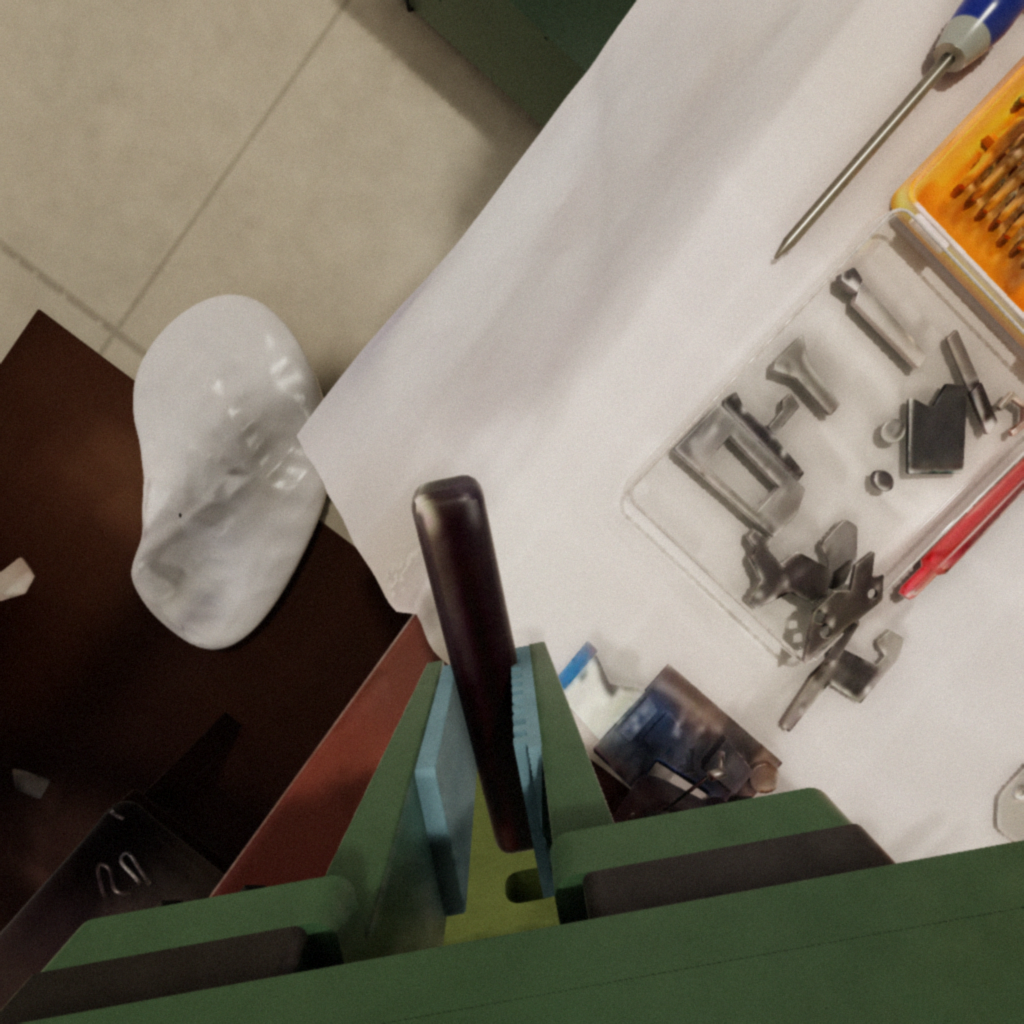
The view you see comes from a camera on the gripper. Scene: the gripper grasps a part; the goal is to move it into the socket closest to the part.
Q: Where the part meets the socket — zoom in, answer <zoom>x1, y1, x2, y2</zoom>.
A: <zoom>360, 594, 790, 1024</zoom>
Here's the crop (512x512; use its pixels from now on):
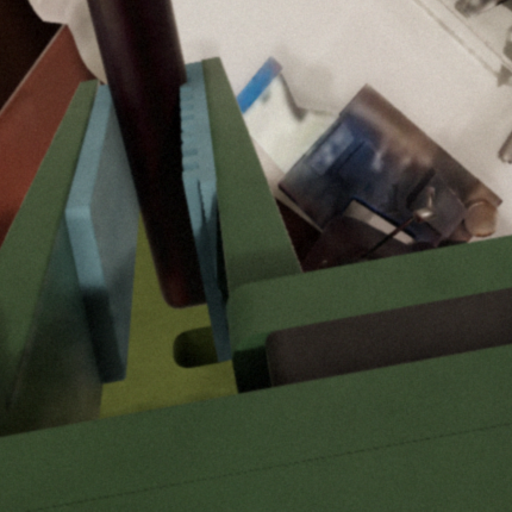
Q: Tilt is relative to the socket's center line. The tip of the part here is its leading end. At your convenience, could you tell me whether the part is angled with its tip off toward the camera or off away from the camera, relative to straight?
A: Away
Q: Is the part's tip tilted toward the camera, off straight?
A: No.
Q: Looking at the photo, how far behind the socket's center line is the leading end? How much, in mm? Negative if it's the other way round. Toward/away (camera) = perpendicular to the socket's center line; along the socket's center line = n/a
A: -9
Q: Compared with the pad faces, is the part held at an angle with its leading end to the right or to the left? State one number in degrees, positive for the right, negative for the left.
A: 0
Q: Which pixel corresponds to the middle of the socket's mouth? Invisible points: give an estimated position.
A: (206, 345)
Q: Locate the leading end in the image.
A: (196, 292)
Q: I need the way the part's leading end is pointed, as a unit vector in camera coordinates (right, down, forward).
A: [0.17, 0.91, 0.38]
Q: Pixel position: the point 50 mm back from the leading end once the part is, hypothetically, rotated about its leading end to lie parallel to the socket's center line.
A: (145, 42)
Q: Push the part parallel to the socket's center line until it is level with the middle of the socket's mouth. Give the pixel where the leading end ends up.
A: (213, 375)
